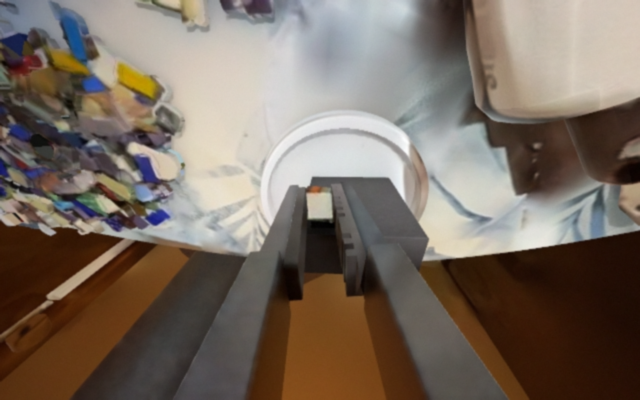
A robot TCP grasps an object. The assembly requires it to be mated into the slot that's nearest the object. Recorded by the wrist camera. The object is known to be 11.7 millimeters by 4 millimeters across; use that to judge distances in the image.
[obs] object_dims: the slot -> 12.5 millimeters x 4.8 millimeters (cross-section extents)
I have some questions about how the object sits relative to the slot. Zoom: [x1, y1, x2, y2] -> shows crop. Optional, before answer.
[260, 190, 360, 290]
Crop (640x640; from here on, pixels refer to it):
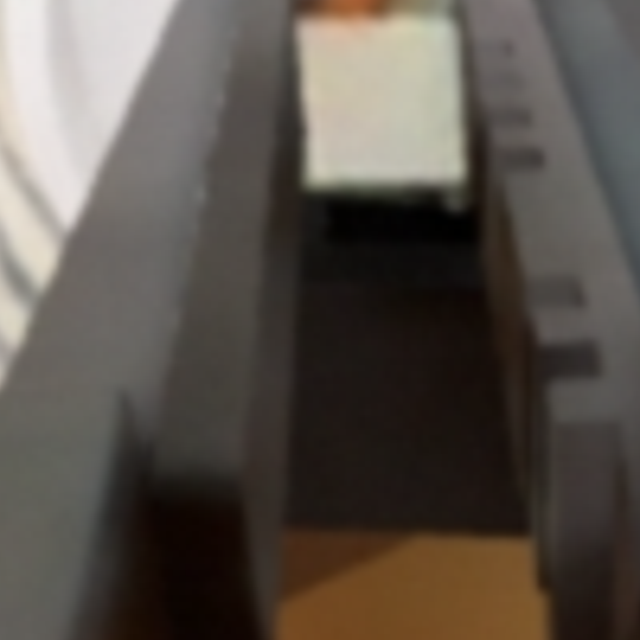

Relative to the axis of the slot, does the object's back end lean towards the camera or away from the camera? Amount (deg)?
Towards, 0.5°

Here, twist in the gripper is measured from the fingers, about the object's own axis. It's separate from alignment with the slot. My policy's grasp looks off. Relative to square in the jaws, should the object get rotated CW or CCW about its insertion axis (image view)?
CCW

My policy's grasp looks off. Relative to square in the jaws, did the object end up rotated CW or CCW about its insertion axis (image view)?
CW

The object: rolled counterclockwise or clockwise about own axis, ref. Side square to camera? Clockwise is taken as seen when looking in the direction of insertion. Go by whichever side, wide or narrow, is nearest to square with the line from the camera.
Clockwise

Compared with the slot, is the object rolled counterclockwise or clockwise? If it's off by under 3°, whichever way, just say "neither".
Clockwise

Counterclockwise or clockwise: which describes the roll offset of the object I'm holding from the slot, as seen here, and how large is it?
Clockwise, 10.5°.

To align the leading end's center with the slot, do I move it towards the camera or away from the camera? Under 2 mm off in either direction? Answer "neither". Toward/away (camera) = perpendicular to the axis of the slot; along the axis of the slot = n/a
neither

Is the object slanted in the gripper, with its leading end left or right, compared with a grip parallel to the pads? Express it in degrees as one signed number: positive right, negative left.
-2.5

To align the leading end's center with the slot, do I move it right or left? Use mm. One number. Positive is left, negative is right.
-1.7

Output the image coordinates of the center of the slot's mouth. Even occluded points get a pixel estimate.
(413, 222)

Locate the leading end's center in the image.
(389, 182)

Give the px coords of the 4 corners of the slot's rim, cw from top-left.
(328, 200), (503, 205), (504, 245), (320, 240)

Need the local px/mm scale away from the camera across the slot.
8.4

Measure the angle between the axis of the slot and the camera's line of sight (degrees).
54.4°

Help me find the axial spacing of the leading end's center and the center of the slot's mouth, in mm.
3.7 mm

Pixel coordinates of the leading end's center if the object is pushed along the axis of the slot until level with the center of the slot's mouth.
(389, 226)

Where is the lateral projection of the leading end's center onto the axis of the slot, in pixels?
(413, 178)
